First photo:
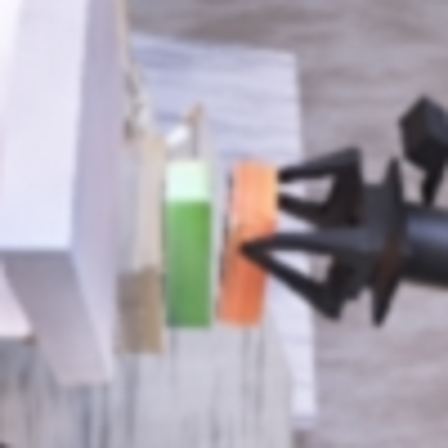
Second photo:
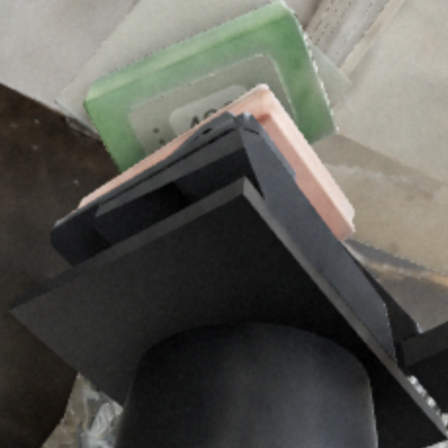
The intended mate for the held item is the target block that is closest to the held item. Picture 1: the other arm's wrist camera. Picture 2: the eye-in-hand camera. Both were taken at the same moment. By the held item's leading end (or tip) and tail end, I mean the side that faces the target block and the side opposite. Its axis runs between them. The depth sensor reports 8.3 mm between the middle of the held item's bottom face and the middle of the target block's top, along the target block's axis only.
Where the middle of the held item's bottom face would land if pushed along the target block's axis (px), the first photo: (211, 242)
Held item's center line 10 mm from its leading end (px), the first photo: (238, 243)
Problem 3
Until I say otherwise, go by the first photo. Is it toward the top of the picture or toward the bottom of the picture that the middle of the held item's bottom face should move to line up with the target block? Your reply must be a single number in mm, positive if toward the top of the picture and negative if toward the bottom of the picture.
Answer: -1.2
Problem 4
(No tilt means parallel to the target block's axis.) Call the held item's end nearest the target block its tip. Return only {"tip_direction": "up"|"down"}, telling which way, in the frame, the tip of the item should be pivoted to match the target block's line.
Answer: {"tip_direction": "down"}
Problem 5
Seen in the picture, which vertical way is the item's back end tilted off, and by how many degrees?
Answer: Down, 6°
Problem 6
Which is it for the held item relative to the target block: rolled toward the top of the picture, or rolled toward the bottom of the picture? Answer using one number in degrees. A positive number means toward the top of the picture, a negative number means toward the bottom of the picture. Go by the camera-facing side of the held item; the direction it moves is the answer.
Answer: -13
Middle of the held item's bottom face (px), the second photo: (210, 198)
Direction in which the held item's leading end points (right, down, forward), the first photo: [-0.99, -0.10, 0.03]
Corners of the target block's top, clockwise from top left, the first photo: (211, 158), (212, 198), (211, 329), (211, 282)
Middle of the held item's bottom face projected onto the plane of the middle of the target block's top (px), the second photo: (209, 188)
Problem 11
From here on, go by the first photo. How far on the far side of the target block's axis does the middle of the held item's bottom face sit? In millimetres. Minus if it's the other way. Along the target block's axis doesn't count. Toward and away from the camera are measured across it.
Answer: 32.6
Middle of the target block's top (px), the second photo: (214, 119)
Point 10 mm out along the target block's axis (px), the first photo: (227, 243)
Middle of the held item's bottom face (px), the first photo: (223, 242)
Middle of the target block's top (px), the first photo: (211, 243)
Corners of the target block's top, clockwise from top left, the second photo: (80, 103), (296, 11), (340, 134), (143, 214)
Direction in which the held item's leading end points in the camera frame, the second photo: [0.00, -0.35, 0.94]
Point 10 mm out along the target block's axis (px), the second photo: (215, 129)
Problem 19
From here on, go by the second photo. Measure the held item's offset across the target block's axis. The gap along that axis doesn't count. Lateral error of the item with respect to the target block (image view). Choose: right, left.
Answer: Left
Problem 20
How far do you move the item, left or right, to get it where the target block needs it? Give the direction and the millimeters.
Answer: 6.0 mm right
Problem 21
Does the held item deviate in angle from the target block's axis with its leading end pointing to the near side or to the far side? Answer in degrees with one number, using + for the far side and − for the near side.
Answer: 1
